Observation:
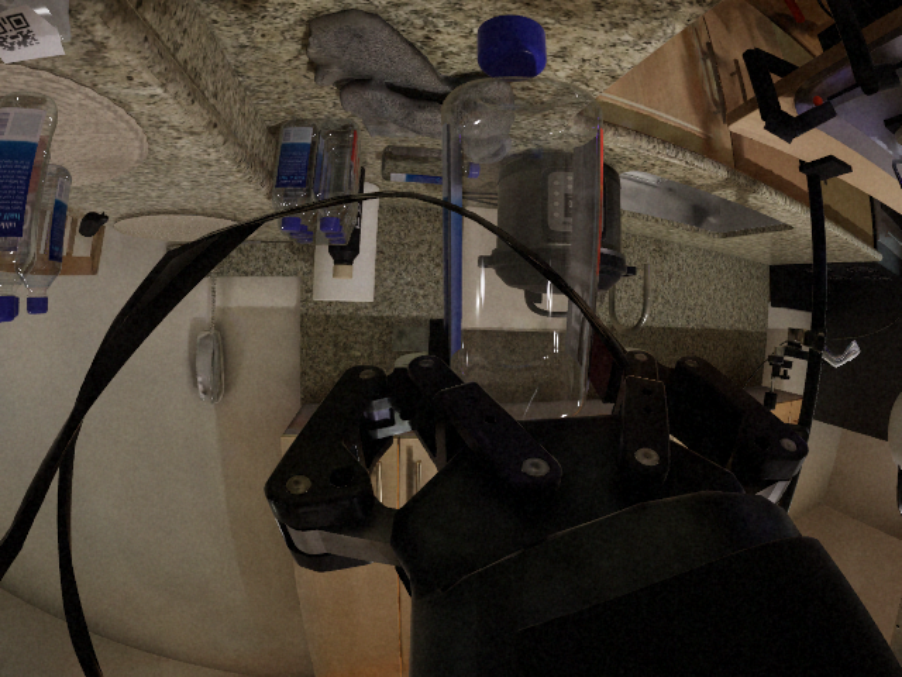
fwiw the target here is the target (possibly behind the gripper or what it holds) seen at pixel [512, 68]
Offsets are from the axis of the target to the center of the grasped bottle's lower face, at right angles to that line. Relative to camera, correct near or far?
Far

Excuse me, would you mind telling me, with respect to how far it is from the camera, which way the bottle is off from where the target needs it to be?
Too near the camera

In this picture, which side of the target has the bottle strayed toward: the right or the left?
It has strayed toward the right.

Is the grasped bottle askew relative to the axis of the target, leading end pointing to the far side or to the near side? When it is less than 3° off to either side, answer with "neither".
Near side

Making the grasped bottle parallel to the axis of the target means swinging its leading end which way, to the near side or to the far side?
Far side
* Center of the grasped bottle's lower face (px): (519,94)
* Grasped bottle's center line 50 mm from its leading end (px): (520,211)
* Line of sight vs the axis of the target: 55°
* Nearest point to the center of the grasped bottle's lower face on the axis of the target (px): (512,102)
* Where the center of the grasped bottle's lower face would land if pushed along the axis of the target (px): (519,59)
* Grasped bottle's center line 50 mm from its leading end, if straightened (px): (520,207)
